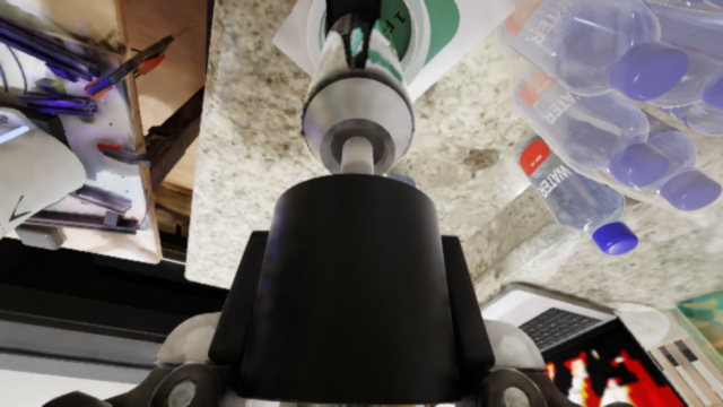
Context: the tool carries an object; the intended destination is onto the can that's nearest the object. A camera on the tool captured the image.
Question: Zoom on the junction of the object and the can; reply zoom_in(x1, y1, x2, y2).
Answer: zoom_in(230, 80, 530, 380)
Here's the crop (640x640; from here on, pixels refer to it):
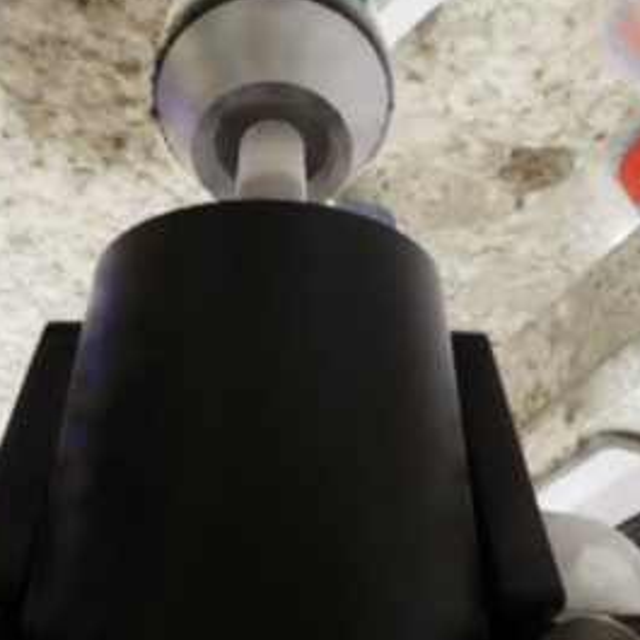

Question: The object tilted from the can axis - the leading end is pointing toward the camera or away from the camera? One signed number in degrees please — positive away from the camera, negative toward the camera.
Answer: -16

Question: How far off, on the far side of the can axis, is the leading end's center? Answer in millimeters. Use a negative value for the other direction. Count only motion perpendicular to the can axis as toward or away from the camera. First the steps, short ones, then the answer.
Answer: Leading end at (268, 301), can at (271, 201)
Gap along the axis ≈ 19.1 mm
Pushed straight on, it lands at (269, 222)
Its miss has a component of 20.8 px away from the camera
Scale that way ≈ 4.62 px/mm
Offset = 20.8 / 4.62 = 4.5 mm
Answer: +4.5
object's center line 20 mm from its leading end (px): (264, 432)
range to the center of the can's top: 10.5 cm
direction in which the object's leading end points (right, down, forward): [0.02, -0.85, 0.53]
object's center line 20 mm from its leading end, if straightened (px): (266, 414)
